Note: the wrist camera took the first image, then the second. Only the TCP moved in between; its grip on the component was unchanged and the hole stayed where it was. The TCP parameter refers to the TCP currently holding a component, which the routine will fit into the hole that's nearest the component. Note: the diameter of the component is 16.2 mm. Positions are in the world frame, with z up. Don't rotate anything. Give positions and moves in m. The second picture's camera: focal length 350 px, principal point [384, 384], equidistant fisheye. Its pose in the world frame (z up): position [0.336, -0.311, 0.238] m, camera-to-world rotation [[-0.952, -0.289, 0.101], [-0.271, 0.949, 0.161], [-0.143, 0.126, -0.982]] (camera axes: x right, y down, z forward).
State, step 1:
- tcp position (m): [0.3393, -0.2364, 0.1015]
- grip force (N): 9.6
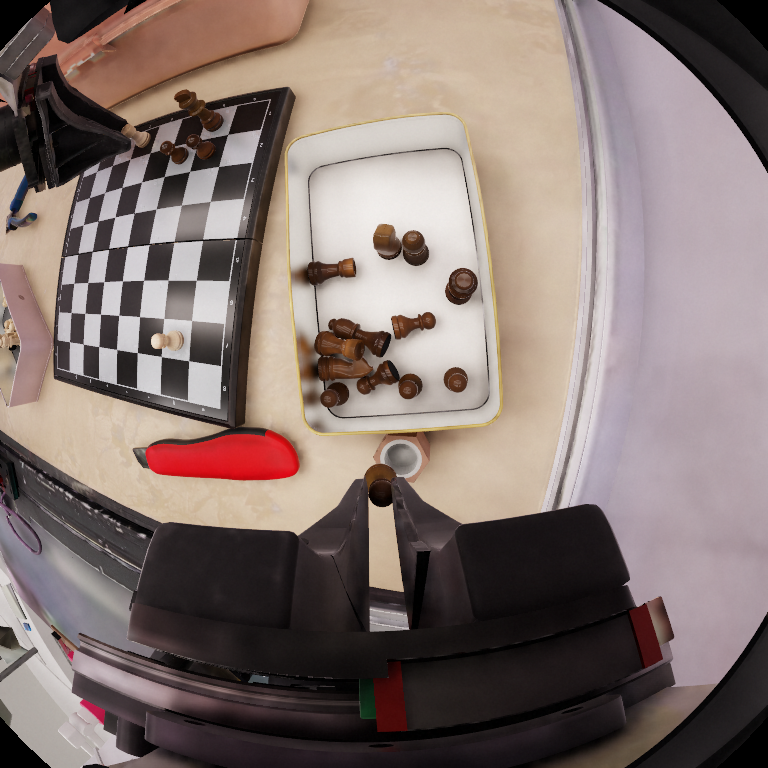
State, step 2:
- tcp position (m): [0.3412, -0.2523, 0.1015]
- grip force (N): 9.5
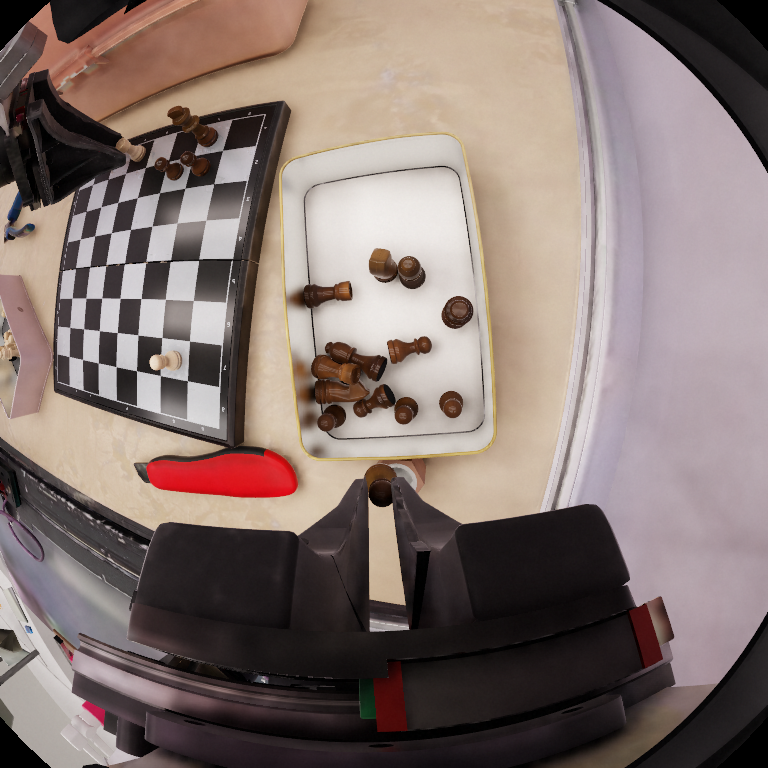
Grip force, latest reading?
9.5 N
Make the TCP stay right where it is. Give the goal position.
[0.3412, -0.2523, 0.1015]
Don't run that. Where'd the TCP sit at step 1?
[0.3393, -0.2364, 0.1015]
